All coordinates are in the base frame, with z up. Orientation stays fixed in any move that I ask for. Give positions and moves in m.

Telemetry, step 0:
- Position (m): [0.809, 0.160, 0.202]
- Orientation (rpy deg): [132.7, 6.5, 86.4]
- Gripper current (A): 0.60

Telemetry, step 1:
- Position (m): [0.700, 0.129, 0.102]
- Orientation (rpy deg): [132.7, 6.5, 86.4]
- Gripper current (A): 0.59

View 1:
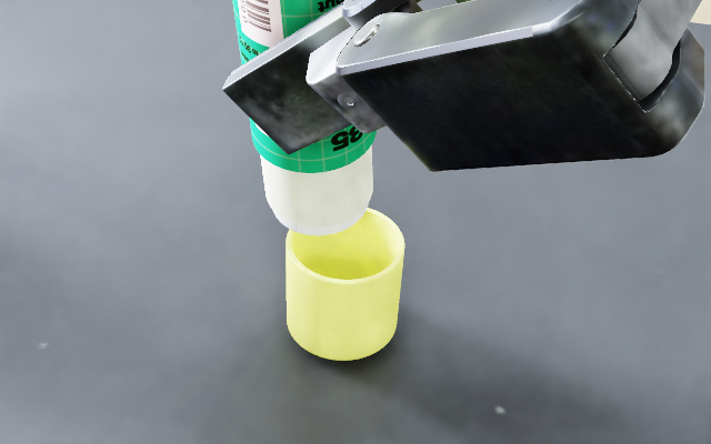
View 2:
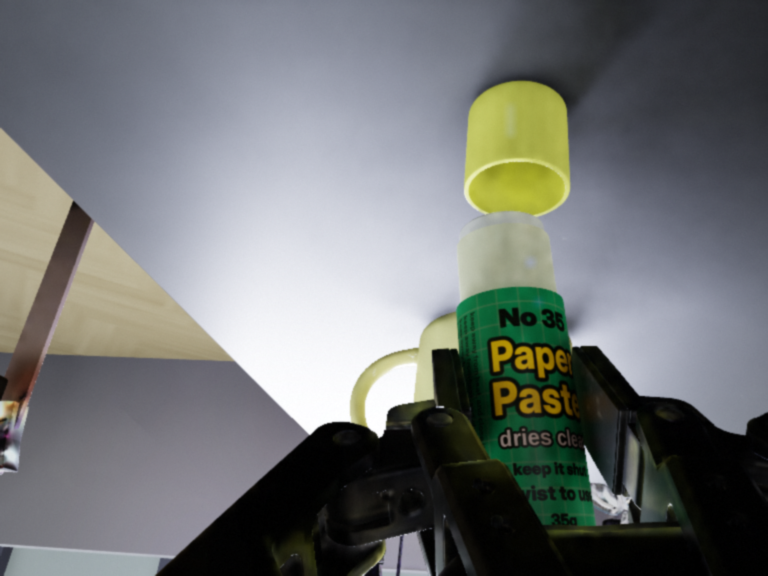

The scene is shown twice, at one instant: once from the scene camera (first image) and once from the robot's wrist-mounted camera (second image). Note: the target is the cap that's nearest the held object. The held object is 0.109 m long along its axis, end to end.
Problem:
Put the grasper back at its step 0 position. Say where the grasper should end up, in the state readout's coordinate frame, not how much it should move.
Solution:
[0.809, 0.160, 0.202]
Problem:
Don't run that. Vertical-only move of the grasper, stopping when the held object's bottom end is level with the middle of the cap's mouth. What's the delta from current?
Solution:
[0.000, 0.000, -0.009]
